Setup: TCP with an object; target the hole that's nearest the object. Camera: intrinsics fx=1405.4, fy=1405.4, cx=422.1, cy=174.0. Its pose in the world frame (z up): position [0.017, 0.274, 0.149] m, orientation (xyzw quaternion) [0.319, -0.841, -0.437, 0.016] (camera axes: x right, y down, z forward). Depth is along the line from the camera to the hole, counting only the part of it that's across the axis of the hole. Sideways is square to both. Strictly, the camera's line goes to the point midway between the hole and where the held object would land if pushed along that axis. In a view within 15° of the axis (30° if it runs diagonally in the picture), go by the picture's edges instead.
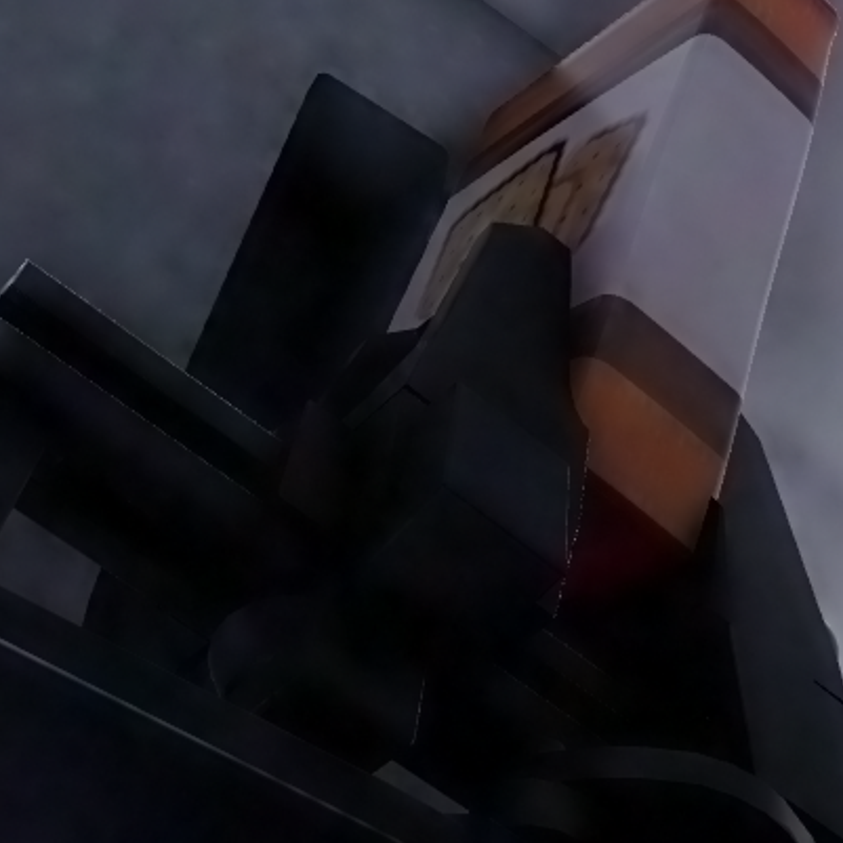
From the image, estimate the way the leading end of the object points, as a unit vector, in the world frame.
[0.00, 1.00, -0.01]

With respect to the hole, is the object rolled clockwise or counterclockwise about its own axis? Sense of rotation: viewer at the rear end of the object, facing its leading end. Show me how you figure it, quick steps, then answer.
Across its leading end, its midline runs from [390, 314] to [494, 393]
Matched to the hole, that would run from [387, 320] to [496, 387]
So it's rolled about 6° clockwise
=> clockwise

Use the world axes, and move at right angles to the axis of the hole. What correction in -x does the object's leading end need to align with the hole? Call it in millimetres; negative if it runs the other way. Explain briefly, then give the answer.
Move down in the image ≈ -9.0 mm, along [-0.83, 0.00, 0.56]
Move away from the camera ≈ -18.6 mm, along [-0.56, 0.00, -0.83]
x: -9.0 × -0.83 + -18.6 × -0.56 = 17.9 mm
=> -17.9

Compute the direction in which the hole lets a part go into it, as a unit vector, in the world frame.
[0.00, 1.00, 0.00]

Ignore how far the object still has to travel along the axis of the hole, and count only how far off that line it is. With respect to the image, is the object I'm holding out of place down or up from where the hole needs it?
down

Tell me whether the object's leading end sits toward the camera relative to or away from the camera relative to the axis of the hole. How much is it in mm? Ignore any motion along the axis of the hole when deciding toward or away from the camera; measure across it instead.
away, 18.6 mm

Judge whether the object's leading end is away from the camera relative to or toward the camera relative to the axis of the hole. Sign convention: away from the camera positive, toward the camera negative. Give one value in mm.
18.6
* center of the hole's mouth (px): [294, 355]
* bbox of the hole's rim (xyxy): [67, 61, 454, 737]
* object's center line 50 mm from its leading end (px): [732, 193]
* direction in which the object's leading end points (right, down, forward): [-0.55, 0.41, 0.73]
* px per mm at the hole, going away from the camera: 7.2
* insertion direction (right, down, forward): [-0.55, 0.41, 0.72]

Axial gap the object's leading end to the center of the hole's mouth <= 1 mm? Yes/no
yes
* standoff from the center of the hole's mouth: 0.6 mm
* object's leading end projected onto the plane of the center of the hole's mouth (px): [439, 356]
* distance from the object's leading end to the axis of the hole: 20.6 mm
